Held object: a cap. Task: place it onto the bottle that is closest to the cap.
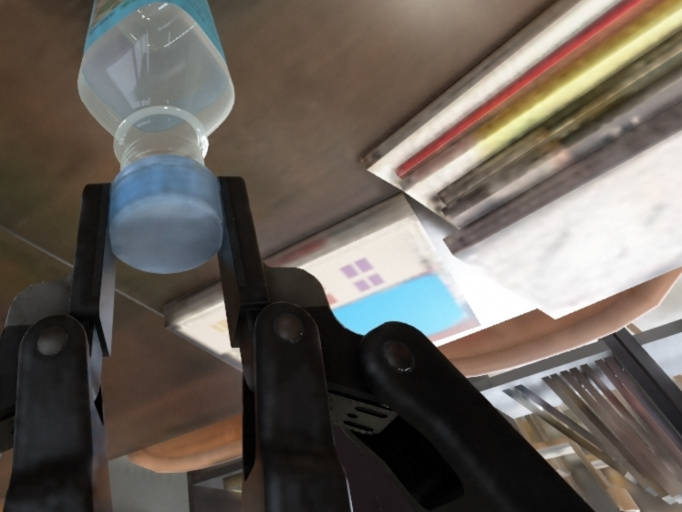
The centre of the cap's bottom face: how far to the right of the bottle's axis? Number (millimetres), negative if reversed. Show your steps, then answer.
Leading end at (165, 196), bottle at (163, 179)
Gap along the axis ≈ 12.7 mm
Pushed straight on, it lands at (163, 165)
Its miss has a component of 1.2 px right
Scale that way ≈ 3.26 px/mm
Offset = 1.2 / 3.26 = 0.4 mm
=> +0.4
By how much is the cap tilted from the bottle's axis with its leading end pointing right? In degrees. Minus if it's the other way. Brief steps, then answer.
Leading end at (165, 196)
10 mm back along its center line: (166, 222)
If it were straight, that would be at (167, 223)
The difference has a component of 0.9 px left
At about 3.81 px/mm, that's 0.9 / 3.81 = 0.2 mm
Its rear end leans asin(0.2 / 10) = 1° that way, so its leading end points right
=> +1
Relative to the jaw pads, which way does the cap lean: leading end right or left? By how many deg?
right, 1°
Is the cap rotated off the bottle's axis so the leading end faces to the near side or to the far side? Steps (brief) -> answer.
Leading end at (165, 196)
10 mm back along its center line: (166, 222)
If it were straight, that would be at (167, 223)
The difference has a component of 1.1 px to the near side
At about 2.44 px/mm, that's 1.1 / 2.44 = 0.5 mm
Its rear end leans asin(0.5 / 10) = 3° that way, so its leading end points to the far side
=> far side
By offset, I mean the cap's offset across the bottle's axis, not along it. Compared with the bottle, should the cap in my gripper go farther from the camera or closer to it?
It should go farther from the camera.
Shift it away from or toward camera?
Away
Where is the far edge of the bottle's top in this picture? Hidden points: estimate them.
(165, 208)
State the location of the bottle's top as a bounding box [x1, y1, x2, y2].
[120, 146, 206, 207]
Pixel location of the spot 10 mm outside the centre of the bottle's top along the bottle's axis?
(164, 203)
